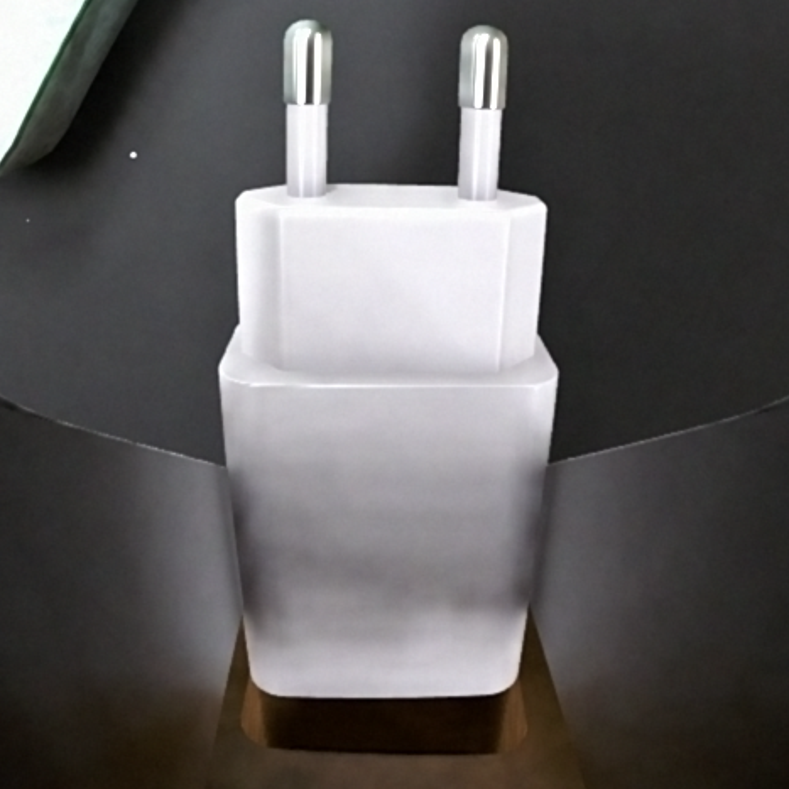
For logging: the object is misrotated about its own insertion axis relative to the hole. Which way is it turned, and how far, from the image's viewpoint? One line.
counterclockwise 2 degrees

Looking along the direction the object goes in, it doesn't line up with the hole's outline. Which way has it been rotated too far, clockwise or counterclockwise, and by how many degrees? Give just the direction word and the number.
counterclockwise 2

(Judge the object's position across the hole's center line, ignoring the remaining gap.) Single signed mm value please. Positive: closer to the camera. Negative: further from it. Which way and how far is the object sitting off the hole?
-6.4
